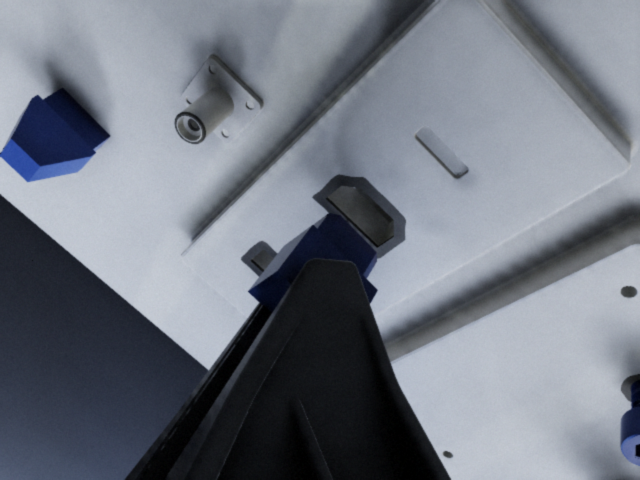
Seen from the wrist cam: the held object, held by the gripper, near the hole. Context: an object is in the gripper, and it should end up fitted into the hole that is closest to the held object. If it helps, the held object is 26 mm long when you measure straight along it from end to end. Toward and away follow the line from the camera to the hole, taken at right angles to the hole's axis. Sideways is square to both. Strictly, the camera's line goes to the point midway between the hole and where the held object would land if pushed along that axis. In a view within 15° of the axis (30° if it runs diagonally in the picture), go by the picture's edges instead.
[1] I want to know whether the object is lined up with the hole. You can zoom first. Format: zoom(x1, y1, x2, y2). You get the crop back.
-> zoom(330, 150, 470, 290)
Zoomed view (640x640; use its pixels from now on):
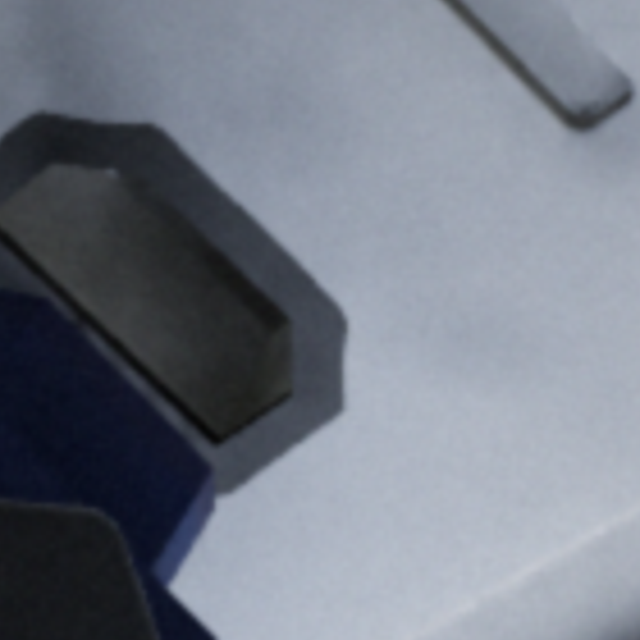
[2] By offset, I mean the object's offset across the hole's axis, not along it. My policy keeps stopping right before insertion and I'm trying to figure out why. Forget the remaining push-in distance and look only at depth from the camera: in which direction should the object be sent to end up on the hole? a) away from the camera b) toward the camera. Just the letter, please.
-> b
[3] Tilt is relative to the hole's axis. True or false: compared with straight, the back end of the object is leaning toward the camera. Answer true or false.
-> false
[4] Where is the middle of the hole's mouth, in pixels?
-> (152, 293)
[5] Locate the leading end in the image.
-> (84, 414)
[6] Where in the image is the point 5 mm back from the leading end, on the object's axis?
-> (44, 472)
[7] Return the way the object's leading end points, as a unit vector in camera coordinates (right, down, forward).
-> [0.43, -0.59, 0.68]
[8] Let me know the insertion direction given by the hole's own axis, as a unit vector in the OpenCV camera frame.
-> [0.36, -0.58, 0.73]
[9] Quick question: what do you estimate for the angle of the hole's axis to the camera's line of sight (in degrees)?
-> 39.2 degrees
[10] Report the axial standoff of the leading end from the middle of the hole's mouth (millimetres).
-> 9.6 mm
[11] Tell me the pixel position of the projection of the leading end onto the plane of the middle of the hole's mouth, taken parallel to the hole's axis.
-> (141, 312)
